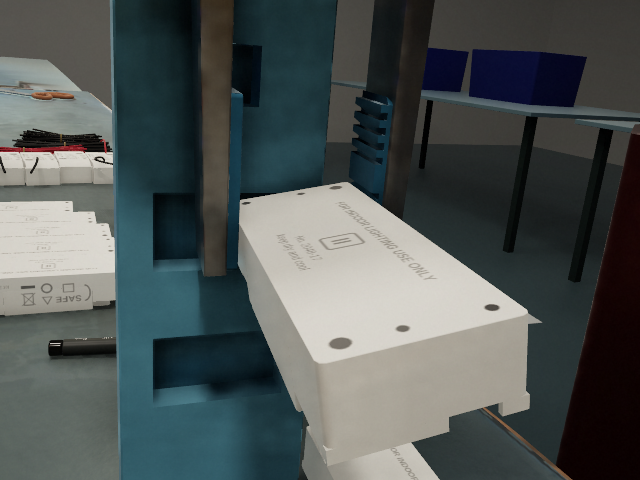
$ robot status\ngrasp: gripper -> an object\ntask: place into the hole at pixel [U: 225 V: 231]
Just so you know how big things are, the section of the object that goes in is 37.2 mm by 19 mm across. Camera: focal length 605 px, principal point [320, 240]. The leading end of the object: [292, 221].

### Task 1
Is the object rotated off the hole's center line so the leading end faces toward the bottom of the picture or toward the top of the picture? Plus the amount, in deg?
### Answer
1° up

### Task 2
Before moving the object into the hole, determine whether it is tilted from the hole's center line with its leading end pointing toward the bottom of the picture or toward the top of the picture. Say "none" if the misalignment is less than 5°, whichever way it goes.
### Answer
none

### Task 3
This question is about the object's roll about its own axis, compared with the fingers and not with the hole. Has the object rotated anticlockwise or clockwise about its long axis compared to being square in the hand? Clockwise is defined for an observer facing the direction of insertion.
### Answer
Anticlockwise

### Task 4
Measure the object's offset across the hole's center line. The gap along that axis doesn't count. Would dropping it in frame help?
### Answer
Yes

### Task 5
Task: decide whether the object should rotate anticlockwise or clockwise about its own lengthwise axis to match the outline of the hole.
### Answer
Clockwise

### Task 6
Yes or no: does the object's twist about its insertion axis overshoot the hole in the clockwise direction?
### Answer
No

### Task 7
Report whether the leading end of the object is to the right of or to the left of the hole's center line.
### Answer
Right

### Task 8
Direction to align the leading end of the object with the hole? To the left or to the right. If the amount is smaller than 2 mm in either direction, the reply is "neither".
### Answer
Left

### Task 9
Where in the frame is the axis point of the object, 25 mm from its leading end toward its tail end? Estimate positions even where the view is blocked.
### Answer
[314, 248]

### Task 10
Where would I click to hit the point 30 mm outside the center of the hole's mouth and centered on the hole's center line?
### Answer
[248, 265]

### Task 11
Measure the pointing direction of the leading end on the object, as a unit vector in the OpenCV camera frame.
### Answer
[-0.28, -0.32, 0.91]

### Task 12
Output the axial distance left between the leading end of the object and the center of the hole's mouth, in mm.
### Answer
3.8

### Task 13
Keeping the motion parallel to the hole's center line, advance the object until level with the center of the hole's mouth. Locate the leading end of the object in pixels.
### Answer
[288, 218]

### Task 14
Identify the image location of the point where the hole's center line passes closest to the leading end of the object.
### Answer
[227, 235]
